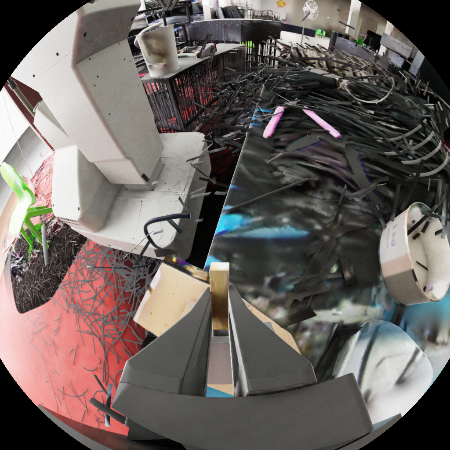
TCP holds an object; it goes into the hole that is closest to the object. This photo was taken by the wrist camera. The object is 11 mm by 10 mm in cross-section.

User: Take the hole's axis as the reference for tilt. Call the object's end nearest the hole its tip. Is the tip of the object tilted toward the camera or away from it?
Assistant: away

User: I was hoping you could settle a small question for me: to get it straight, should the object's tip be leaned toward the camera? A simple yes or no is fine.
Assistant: Yes

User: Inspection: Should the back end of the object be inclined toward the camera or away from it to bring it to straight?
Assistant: The back end should be inclined 11.7° away from the camera.
